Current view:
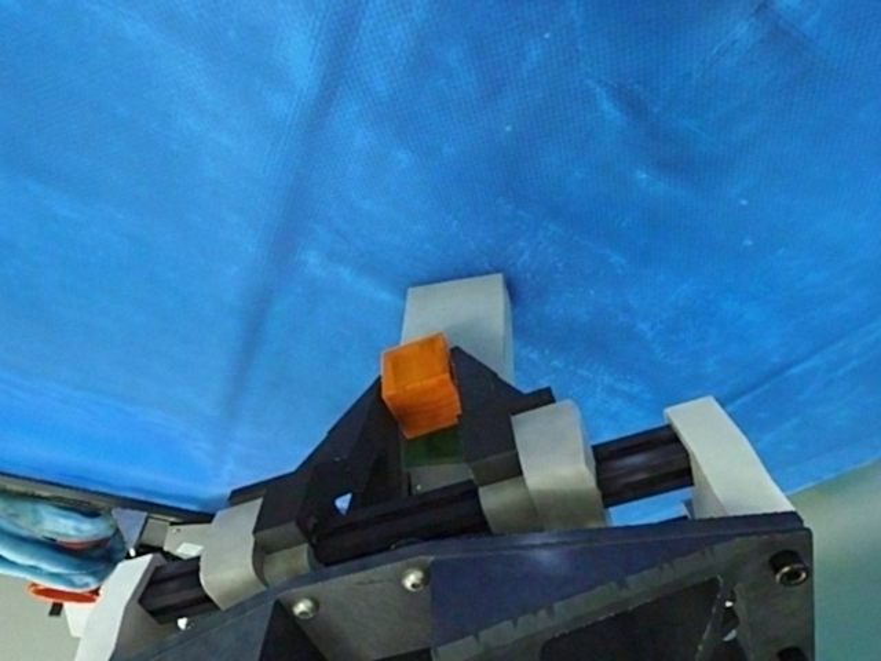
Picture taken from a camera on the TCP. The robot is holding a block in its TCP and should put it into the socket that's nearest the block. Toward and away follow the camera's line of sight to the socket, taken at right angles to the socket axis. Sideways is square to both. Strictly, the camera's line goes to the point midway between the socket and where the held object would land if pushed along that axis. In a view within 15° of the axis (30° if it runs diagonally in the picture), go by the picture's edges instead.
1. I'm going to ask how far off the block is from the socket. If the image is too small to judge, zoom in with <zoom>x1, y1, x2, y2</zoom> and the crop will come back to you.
<zoom>360, 330, 500, 470</zoom>
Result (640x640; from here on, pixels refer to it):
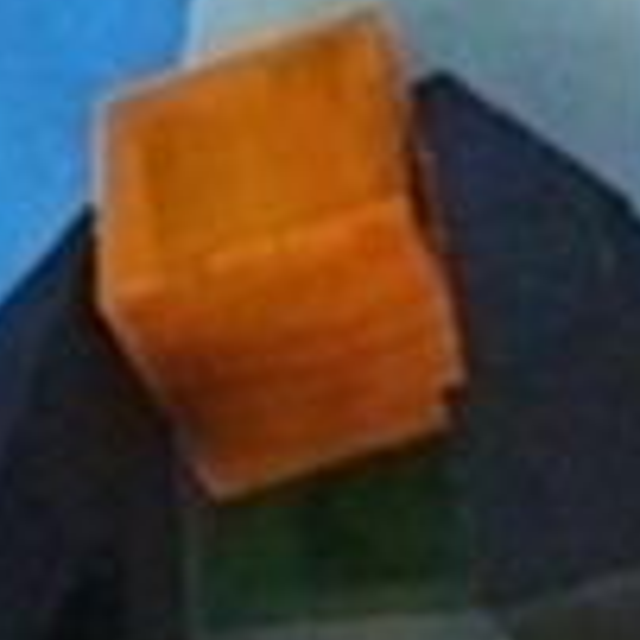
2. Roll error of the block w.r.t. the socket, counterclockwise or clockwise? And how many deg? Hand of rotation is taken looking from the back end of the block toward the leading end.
counterclockwise, 12.2°
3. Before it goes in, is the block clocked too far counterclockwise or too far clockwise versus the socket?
counterclockwise
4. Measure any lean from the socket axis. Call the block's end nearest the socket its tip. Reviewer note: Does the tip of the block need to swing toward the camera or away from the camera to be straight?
The tip needs to swing 10.4° away from the camera.
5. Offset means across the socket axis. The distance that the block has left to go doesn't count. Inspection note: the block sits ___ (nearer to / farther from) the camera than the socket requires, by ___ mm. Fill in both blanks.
Farther from, 7.7 mm
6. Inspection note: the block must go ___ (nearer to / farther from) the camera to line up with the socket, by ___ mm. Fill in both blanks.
Nearer to, 7.7 mm
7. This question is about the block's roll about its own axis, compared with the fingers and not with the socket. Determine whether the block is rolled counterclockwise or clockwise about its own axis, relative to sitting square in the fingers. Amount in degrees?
counterclockwise, 1.1°
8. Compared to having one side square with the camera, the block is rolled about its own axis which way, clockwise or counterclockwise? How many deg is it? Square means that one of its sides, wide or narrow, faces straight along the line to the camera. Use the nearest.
clockwise, 14.4°
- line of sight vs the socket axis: 33.9°
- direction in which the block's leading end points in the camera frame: [0.33, 0.74, 0.59]
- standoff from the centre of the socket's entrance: 4.3 mm
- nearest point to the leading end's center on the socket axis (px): (382, 415)
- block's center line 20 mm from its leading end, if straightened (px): (278, 214)
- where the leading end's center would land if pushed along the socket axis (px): (362, 374)
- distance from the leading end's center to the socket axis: 7.7 mm
